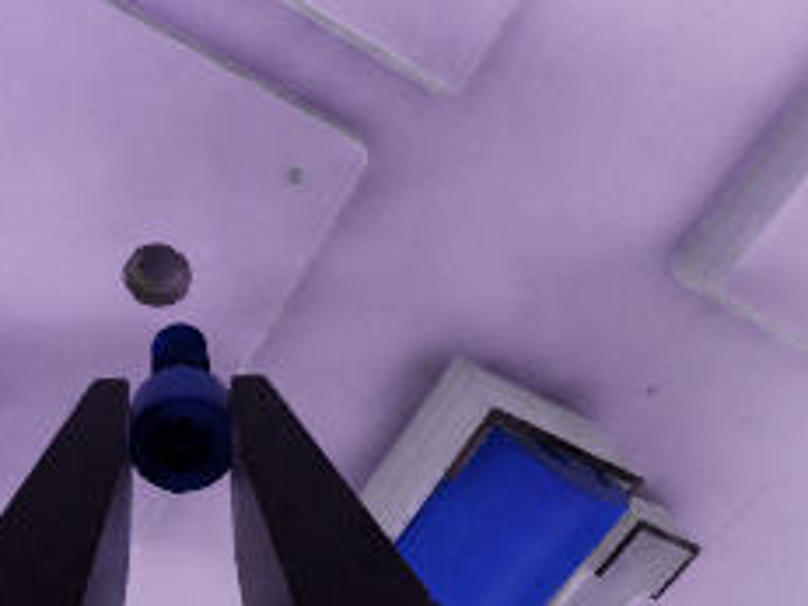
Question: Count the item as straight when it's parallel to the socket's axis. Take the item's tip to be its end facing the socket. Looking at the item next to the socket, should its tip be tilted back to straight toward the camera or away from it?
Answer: Its tip should be tilted back toward the camera.
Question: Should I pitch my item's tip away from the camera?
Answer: No.
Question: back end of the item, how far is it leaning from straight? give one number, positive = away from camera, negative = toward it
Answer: -3°
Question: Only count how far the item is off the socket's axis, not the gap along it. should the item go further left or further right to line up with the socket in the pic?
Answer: further left
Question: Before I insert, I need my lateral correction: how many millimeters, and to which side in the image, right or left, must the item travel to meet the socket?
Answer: 4 mm, left
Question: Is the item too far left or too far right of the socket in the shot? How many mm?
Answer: Right, 4 mm
